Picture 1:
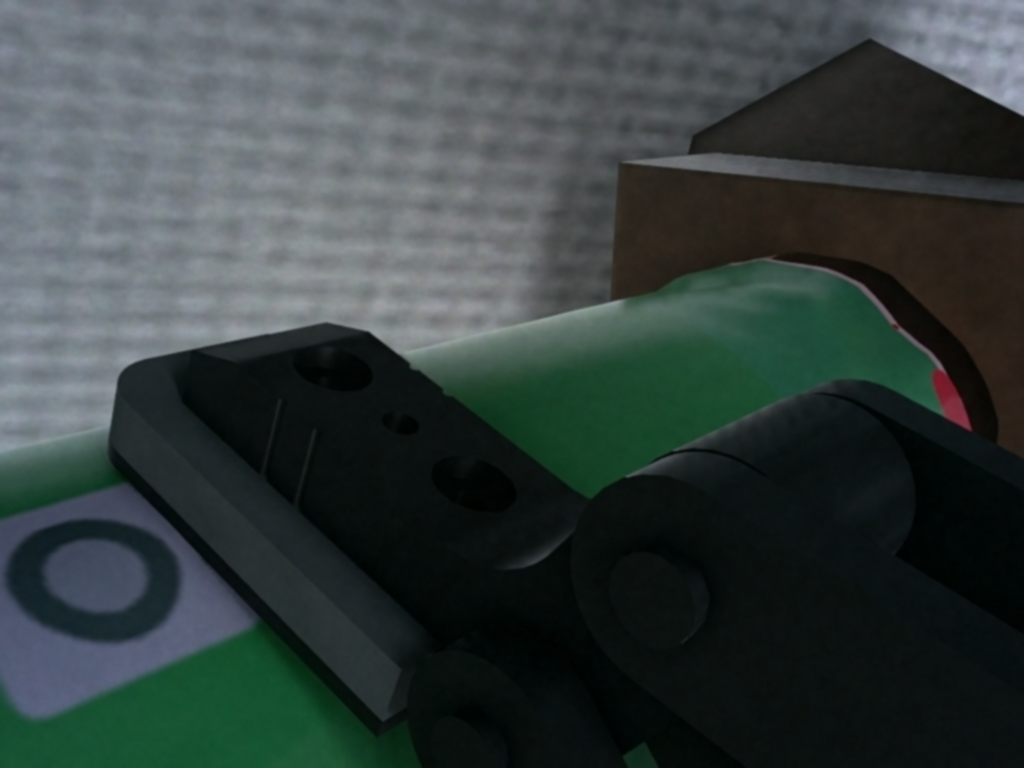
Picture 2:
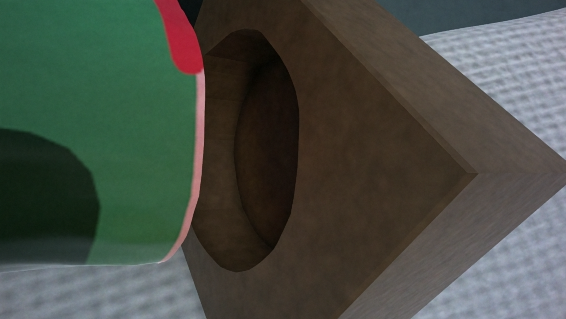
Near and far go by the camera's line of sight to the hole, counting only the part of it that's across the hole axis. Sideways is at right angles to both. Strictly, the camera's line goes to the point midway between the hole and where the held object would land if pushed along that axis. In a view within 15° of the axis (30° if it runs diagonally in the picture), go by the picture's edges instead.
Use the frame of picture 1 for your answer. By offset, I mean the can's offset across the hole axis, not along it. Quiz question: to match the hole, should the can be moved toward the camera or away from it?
Away from it
